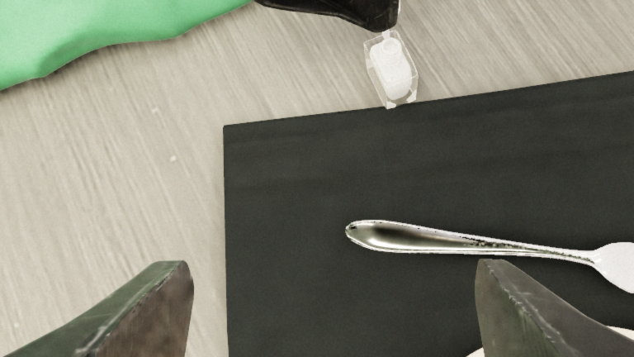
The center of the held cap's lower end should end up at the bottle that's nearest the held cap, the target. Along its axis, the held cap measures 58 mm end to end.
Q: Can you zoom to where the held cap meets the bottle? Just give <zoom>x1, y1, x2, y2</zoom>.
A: <zoom>320, 0, 420, 100</zoom>
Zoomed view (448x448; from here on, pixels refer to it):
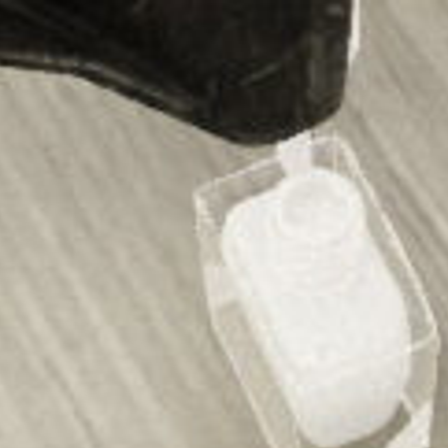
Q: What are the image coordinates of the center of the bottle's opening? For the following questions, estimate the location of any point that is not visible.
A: [313, 204]
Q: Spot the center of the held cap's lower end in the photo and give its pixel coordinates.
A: [296, 172]
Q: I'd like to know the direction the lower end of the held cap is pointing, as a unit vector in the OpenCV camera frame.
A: [0.13, 0.35, 0.93]
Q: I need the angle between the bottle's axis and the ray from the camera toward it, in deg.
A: 31°
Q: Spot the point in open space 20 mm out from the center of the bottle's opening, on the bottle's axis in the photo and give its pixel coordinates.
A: [312, 111]
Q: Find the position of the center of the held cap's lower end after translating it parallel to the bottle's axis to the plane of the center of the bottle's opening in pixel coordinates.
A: [297, 204]
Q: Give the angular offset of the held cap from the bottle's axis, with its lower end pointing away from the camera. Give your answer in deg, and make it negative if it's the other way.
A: -1
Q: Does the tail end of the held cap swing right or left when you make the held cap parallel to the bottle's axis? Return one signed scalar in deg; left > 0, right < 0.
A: -1
